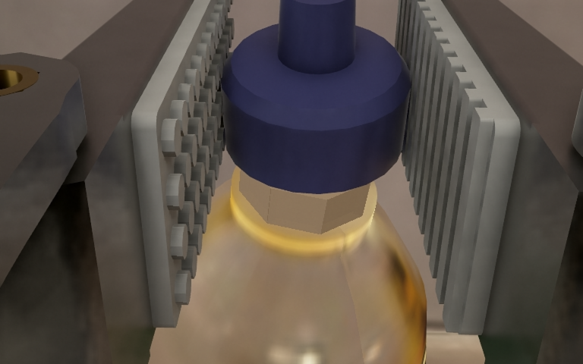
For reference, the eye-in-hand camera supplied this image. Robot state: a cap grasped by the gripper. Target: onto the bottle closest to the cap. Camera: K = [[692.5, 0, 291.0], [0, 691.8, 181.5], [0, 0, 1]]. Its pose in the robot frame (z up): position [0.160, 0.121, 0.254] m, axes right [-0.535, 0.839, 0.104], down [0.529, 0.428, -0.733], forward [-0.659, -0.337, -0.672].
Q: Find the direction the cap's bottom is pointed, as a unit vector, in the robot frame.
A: [-0.03, 0.10, -0.99]
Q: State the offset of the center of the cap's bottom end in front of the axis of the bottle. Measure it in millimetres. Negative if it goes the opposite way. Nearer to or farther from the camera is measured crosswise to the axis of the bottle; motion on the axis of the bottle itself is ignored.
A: +0.1
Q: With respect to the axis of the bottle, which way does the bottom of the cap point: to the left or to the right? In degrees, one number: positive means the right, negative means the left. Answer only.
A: +5.9
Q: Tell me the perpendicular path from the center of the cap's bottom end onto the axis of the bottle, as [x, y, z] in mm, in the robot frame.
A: [-0.1, -0.1, 0.0]
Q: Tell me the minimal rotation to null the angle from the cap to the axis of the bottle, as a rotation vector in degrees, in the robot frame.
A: [-6, -2, 0]
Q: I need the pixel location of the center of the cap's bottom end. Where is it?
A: (313, 134)
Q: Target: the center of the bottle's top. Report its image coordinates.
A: (310, 151)
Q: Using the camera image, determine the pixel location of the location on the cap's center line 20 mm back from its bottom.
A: (317, 2)
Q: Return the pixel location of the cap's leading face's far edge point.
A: (321, 85)
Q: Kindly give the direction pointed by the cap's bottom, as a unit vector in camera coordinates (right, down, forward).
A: [0.00, 0.75, 0.66]
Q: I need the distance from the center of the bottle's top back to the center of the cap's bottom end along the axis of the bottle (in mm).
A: 3.2 mm
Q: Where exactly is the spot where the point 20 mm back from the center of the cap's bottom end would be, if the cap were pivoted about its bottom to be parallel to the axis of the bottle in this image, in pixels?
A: (334, 5)
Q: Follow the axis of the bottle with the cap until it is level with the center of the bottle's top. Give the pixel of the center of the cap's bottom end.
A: (310, 151)
